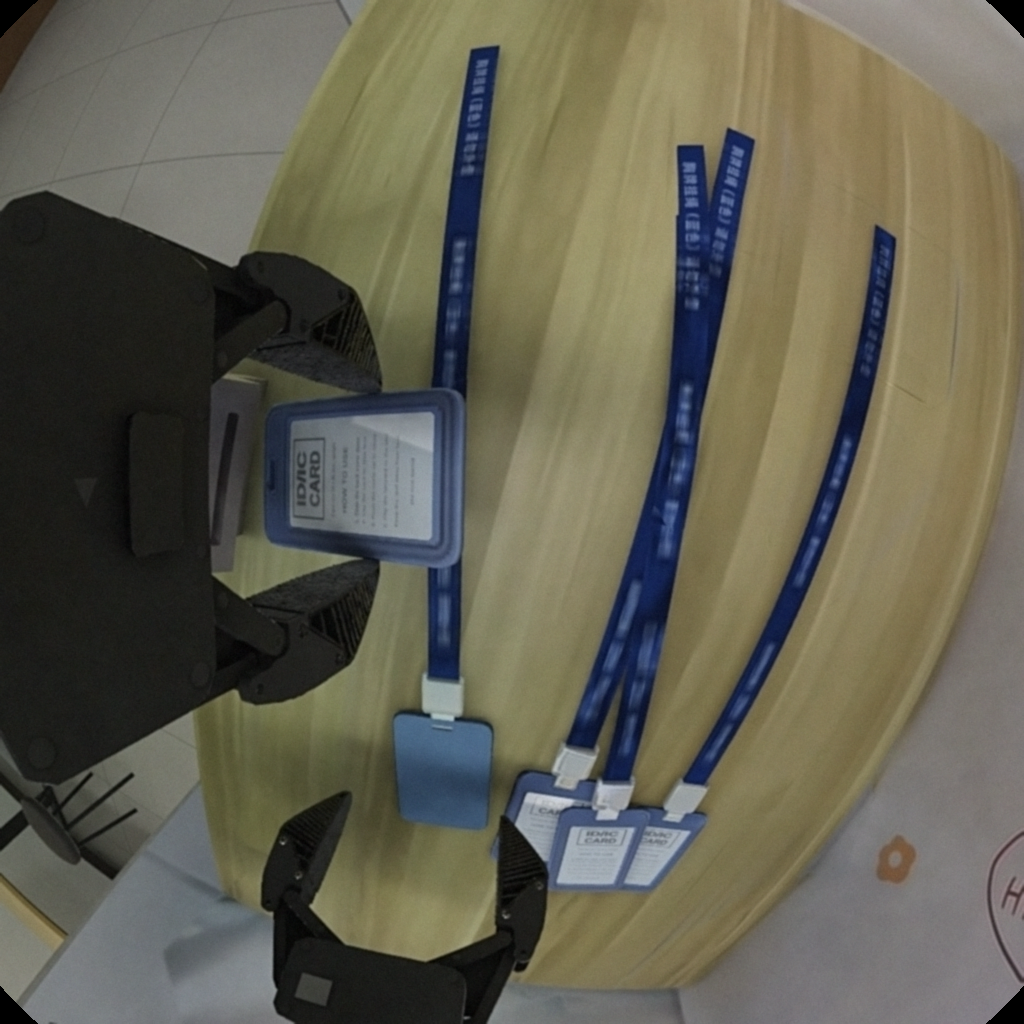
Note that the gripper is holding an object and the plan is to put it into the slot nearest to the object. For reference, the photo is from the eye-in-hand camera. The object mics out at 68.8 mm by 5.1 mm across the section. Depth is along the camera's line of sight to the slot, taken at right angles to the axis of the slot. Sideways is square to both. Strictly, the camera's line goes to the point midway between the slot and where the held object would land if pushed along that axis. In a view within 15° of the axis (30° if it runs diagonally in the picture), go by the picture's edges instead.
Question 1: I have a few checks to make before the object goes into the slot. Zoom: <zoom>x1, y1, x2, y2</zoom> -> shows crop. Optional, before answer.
<zoom>70, 270, 500, 700</zoom>
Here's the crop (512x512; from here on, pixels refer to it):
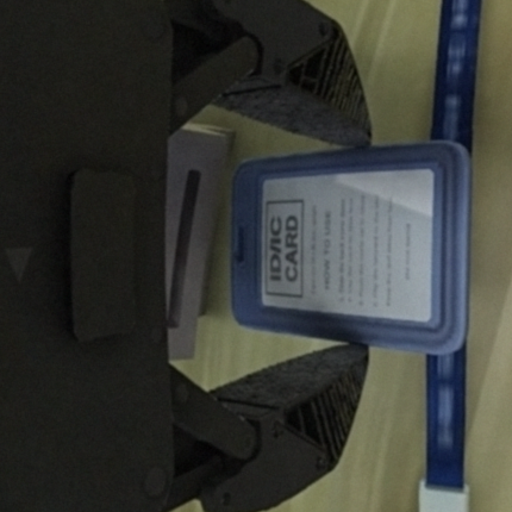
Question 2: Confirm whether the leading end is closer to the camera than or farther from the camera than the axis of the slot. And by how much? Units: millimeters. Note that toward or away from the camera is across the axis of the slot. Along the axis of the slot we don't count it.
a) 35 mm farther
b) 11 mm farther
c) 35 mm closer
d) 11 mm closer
b
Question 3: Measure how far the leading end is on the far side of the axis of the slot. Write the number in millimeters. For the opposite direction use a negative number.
11
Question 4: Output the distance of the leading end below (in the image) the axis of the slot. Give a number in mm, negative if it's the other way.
-16
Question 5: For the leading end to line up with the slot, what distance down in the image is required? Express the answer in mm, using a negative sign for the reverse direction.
16
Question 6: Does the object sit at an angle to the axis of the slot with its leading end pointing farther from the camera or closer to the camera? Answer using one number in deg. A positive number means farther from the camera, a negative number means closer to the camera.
-4.0
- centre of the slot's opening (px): (181, 251)
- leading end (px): (233, 243)
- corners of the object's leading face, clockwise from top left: (230, 170), (239, 171), (238, 315), (229, 316)
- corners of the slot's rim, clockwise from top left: (188, 168), (201, 170), (179, 328), (166, 328)
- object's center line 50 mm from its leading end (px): (320, 245)
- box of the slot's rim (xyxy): [166, 168, 201, 328]
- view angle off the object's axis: 40.2°
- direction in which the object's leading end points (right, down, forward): [-0.94, -0.06, 0.35]
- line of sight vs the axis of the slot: 26.7°
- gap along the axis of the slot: 15 mm
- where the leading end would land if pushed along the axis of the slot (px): (219, 234)
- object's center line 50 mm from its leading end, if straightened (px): (293, 282)
